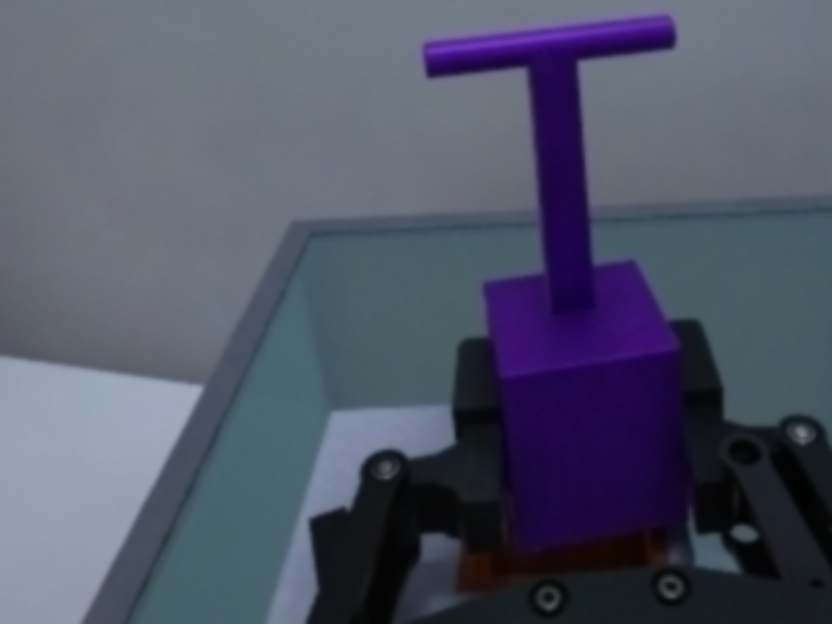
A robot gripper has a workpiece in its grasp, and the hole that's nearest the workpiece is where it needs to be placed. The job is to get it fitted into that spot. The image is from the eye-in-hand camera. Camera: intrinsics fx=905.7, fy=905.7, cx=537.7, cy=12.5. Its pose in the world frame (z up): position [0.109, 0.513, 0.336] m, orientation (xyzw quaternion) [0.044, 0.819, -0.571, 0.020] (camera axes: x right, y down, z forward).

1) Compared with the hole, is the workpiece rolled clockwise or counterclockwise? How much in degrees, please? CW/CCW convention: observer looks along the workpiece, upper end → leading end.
10.3 degrees counterclockwise

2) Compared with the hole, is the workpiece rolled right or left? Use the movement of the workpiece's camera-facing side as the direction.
Right

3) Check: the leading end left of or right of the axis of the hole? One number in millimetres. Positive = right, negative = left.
5

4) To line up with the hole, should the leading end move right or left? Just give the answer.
Left

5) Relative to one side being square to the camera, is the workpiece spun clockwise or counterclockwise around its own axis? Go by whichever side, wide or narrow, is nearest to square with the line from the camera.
Counterclockwise

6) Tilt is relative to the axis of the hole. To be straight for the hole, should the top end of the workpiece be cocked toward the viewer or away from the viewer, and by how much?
Toward the viewer, 7.0°

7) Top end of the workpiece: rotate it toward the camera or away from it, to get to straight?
Toward

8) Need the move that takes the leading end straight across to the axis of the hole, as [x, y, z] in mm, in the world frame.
[4.9, 0.0, 0.0]

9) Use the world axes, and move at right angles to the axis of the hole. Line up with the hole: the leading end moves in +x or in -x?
+x

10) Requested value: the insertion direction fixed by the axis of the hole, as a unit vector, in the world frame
[0.00, 0.00, -1.00]

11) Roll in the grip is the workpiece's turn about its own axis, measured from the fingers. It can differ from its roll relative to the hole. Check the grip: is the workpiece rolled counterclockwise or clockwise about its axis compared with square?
Counterclockwise

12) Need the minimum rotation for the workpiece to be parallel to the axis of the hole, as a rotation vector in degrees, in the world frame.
[-7, 0, 0]

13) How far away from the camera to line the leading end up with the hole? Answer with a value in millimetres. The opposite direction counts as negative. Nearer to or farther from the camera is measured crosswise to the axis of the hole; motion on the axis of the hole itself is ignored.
0

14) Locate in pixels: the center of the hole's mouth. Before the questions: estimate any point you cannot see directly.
[562, 497]

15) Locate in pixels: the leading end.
[587, 475]

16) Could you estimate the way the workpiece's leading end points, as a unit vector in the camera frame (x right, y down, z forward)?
[0.08, 0.97, 0.23]

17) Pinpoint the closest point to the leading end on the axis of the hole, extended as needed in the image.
[560, 478]

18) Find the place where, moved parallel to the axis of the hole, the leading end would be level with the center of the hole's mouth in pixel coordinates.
[588, 494]
